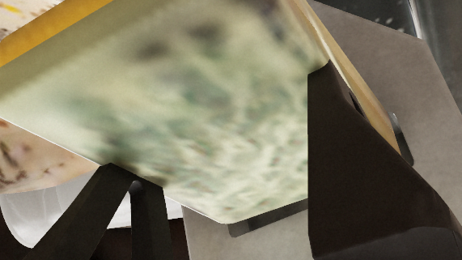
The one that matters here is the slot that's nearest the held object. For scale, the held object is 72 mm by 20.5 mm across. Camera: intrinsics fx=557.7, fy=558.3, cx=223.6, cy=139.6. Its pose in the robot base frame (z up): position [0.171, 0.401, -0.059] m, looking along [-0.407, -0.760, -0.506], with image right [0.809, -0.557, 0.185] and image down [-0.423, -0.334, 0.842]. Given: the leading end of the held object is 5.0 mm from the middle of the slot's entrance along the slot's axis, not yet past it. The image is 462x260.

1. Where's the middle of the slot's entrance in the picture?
x=308, y=176
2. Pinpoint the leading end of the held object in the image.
x=304, y=174
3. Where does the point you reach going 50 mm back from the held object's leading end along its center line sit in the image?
x=236, y=121
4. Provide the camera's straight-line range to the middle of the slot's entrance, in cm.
21.4 cm
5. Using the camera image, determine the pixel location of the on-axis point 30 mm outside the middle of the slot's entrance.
x=274, y=149
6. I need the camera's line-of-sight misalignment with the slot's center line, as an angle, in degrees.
29 degrees
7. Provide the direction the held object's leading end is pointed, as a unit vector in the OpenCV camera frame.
[0.52, 0.37, 0.77]
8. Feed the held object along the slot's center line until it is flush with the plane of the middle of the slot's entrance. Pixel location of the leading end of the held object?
x=309, y=178
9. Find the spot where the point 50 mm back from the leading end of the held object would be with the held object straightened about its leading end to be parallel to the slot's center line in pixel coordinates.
x=239, y=121
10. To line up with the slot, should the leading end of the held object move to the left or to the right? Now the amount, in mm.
Left, 0.3 mm
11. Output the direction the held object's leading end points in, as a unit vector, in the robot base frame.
[-0.05, -1.00, 0.01]
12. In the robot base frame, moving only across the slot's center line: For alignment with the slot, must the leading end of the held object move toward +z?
No
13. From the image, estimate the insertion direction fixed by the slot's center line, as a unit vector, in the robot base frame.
[-0.06, -1.00, 0.00]
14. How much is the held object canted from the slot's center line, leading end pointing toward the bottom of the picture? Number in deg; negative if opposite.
1
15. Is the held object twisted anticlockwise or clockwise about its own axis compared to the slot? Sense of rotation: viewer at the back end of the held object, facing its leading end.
Clockwise
